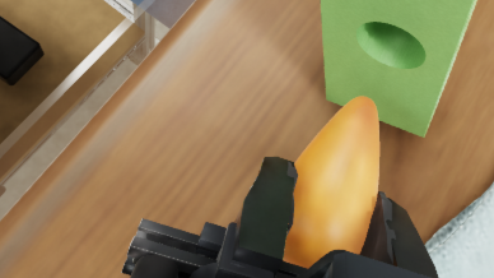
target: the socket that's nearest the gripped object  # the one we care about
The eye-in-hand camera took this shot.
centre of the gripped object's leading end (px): (367, 97)
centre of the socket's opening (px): (390, 46)
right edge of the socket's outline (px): (424, 61)
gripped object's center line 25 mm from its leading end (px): (340, 167)
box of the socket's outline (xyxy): [356, 21, 425, 68]
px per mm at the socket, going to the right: 3.0
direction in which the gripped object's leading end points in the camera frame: [0.36, -0.92, 0.18]
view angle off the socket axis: 59°
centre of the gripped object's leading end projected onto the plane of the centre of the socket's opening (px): (387, 52)
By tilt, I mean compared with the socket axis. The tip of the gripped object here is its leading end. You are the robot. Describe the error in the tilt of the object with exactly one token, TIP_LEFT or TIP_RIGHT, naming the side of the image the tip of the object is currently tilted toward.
TIP_LEFT
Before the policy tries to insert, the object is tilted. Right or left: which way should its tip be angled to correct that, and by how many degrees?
Right, 4 degrees
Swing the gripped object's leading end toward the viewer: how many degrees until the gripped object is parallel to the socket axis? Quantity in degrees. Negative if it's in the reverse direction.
-11
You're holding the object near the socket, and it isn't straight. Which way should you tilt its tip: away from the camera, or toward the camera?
away
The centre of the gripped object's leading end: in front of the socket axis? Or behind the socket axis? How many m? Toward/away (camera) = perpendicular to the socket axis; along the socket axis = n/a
0.004 m behind
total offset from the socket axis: 0.004 m
